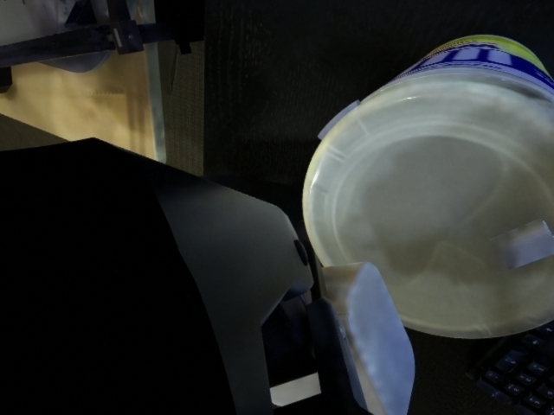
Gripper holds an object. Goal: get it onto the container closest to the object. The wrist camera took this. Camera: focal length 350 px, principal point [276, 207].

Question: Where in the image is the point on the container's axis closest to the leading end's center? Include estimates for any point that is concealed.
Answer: [408, 291]
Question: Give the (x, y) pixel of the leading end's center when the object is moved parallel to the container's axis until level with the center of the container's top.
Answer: [367, 252]
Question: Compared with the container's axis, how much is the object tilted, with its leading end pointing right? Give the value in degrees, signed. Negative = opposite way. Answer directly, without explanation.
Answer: -1
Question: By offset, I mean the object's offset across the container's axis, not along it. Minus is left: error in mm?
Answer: -17.5 mm
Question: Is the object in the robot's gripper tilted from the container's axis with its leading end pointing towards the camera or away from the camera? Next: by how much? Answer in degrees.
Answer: 1 deg away
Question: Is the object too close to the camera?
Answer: No.
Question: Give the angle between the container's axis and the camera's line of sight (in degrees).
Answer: 31
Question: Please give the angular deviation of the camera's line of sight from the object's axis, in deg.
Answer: 47
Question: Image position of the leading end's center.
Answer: [336, 309]
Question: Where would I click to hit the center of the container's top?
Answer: [427, 230]
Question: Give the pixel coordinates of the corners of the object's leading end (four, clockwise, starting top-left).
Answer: [268, 274], [377, 260], [414, 348], [305, 346]
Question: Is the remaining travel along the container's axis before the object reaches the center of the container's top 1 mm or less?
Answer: No
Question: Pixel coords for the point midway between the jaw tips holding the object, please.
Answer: [315, 328]
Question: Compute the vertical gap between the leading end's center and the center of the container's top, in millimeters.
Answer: 36.3
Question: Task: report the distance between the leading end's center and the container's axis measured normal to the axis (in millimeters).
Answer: 27.2
